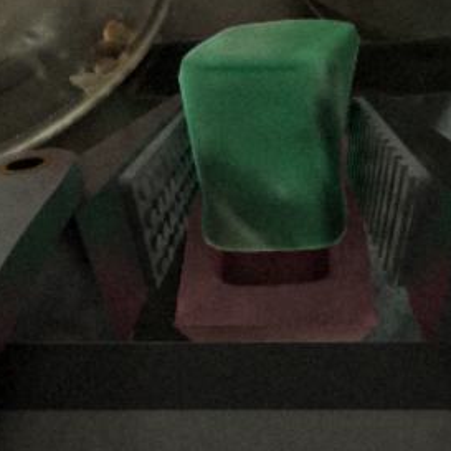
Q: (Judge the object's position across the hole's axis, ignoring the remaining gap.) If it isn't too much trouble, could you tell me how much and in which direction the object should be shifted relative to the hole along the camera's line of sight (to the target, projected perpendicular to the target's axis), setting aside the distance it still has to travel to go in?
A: 4.2 mm away from the camera
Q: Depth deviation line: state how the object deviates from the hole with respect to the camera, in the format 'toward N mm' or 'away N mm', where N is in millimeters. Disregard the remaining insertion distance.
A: toward 4.2 mm
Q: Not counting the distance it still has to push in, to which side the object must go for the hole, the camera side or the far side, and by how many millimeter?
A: To the far side, 4.2 mm.
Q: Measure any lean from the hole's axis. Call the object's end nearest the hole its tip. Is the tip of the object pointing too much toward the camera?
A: Yes
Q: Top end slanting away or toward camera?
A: away
